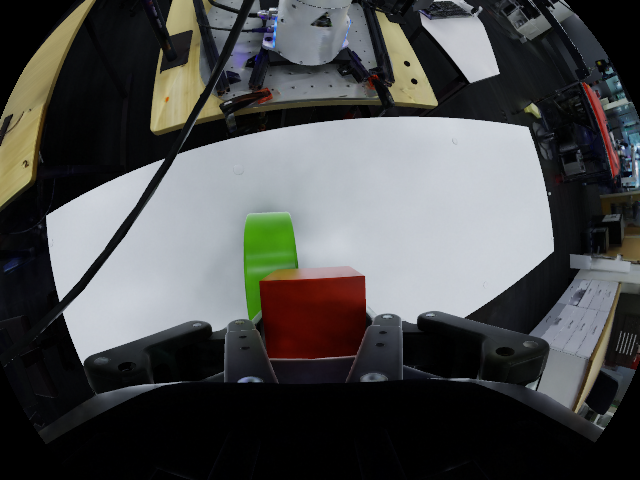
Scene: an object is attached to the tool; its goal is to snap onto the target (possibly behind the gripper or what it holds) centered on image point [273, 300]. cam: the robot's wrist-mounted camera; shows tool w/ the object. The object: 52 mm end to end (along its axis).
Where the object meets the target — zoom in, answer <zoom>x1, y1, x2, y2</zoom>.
<zoom>200, 210, 430, 440</zoom>
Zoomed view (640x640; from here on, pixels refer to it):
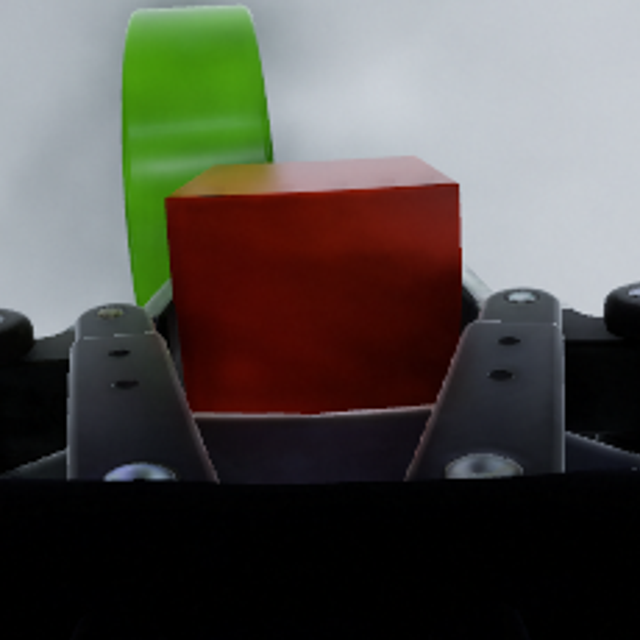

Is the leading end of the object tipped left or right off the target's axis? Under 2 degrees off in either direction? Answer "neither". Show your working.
Leading end at (318, 260)
50 mm back along its center line: (317, 329)
If it were straight, that would be at (371, 328)
The difference has a component of 52.7 px left
At about 5.55 px/mm, that's 52.7 / 5.55 = 9.5 mm
Its tail end leans asin(9.5 / 50) = 11° that way, so its leading end points right
Final answer: right

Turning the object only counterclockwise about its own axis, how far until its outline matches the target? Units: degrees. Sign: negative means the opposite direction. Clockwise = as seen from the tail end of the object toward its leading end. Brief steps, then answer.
Across its leading end, its midline runs from (218, 263) to (419, 254)
Matched to the target, that would run from (218, 265) to (419, 252)
So it's rolled about 1° clockwise
Final answer: 1
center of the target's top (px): (205, 252)
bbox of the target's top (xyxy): [124, 200, 285, 302]
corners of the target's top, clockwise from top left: (124, 212), (278, 200), (285, 289), (134, 302)
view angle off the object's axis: 14 degrees
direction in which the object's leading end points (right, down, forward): [-0.02, 0.02, 1.00]

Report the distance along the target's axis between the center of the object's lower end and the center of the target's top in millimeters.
Can't tell exactly from nearly end-on: probably 2 to 21 mm. A look from the side would help.
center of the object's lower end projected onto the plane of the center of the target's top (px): (311, 250)
